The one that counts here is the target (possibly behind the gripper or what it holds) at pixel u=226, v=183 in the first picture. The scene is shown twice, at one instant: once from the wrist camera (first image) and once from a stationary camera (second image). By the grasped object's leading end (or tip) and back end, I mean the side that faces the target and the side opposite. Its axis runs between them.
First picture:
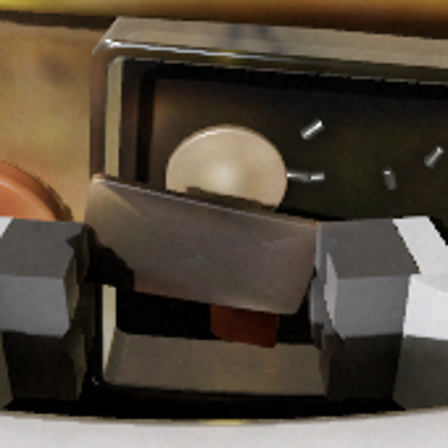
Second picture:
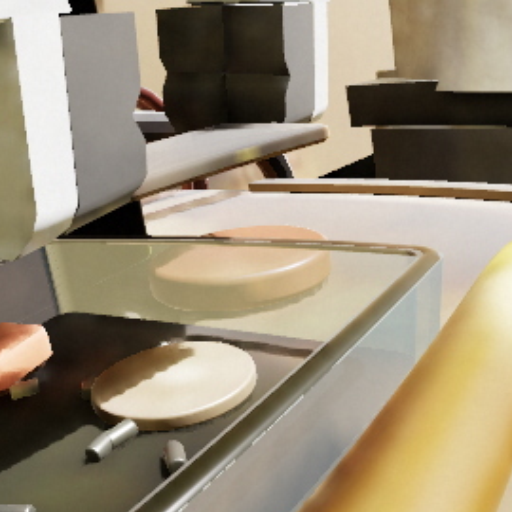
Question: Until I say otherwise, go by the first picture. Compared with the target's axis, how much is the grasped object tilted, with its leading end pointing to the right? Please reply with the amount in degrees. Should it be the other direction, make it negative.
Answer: -1
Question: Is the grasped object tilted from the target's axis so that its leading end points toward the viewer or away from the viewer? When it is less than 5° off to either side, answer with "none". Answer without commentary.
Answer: none
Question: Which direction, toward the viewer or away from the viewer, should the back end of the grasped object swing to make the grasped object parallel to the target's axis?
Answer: away
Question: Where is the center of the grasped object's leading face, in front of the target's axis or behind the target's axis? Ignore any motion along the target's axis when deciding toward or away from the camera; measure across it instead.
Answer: in front
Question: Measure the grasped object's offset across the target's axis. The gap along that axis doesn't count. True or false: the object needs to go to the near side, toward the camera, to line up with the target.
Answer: False
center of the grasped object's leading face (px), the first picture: (201, 245)
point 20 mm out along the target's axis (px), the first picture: (229, 259)
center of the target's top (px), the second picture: (171, 374)
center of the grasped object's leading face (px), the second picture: (192, 164)
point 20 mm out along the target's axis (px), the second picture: (137, 211)
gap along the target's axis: 0.024 m
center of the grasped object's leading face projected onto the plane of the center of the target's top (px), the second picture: (227, 365)
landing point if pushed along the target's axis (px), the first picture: (203, 153)
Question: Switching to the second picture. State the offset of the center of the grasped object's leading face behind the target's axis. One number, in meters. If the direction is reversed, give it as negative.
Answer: 0.000
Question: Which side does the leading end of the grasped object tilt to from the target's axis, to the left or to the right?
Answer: left
